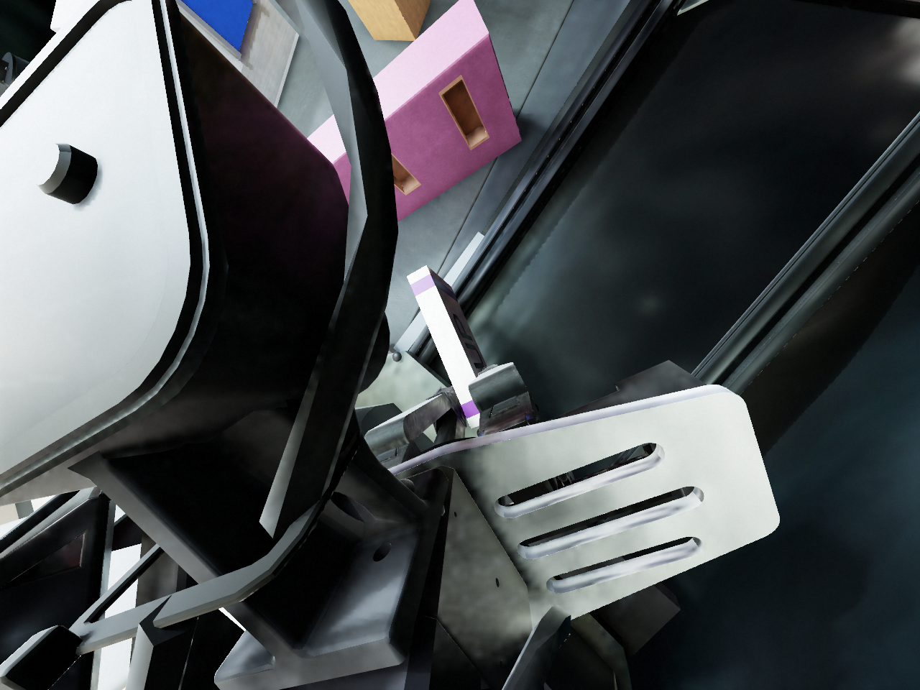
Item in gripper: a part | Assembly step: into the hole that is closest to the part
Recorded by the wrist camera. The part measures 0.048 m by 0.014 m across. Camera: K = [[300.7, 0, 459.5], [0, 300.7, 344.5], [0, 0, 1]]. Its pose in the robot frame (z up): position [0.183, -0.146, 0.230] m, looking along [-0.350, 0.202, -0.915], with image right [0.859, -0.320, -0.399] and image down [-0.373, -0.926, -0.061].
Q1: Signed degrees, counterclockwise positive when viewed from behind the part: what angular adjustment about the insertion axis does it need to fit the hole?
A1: +7.5

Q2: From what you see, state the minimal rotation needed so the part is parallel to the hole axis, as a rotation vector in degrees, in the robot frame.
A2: [-3, 0, -4]

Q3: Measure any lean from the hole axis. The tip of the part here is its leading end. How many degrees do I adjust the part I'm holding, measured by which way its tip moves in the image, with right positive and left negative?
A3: 4.5°

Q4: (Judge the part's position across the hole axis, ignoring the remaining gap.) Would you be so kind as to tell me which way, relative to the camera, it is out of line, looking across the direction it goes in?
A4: Toward the camera

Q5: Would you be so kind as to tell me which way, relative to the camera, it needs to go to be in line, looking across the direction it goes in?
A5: Away from the camera

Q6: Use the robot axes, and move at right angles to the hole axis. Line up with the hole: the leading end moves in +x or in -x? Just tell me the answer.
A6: -x

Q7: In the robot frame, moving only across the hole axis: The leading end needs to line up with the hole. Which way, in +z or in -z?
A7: -z

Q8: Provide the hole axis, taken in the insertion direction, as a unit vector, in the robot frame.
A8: [0.00, 1.00, 0.00]

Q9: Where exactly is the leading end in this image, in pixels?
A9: x=431, y=281

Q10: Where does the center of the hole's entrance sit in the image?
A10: x=394, y=171

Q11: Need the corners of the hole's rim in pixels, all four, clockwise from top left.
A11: x=364, y=156, x=381, y=143, x=419, y=183, x=404, y=193

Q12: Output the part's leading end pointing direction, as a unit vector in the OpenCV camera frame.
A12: [-0.39, -0.90, 0.18]

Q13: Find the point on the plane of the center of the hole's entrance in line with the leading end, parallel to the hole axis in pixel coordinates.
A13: x=390, y=163

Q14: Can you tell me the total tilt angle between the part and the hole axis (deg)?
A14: 4.6°
